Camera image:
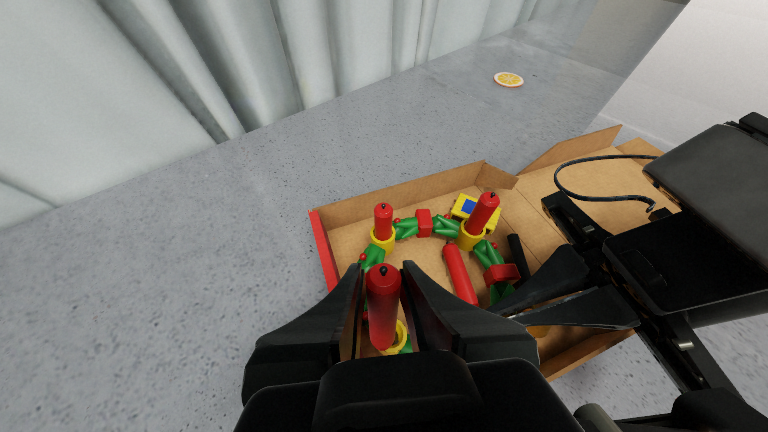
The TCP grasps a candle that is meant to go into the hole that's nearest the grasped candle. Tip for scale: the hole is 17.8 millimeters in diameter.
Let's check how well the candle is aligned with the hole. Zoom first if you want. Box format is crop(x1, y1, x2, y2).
crop(330, 300, 430, 400)
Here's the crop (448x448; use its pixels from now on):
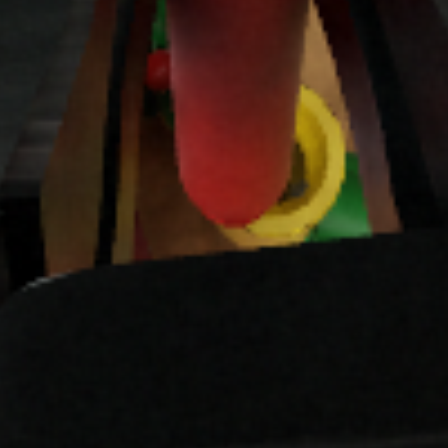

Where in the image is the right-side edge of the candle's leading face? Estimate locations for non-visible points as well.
(275, 186)

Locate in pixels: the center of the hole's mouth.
(272, 153)

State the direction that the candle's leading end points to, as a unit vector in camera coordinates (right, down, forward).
[-0.01, 0.73, 0.68]

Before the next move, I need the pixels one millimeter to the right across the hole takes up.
6.1

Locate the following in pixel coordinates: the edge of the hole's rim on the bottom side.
(273, 217)

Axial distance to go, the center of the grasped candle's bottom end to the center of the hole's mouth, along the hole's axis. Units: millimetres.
Can't tell exactly from nearly end-on: probably 0 to 20 mm. A side view would help.

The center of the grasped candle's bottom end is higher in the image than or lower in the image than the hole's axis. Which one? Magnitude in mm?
lower, 6.9 mm

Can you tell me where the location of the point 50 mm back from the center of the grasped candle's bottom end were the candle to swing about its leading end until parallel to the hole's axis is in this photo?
(236, 120)

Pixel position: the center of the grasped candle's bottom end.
(234, 186)

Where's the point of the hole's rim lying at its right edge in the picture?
(328, 153)

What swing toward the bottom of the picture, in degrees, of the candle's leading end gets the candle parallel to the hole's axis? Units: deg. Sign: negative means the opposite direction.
-12

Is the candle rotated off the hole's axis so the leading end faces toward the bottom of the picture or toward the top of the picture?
down

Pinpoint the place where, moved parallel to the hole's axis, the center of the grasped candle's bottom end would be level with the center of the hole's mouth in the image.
(234, 200)

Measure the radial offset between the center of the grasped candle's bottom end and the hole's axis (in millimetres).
9.3 mm
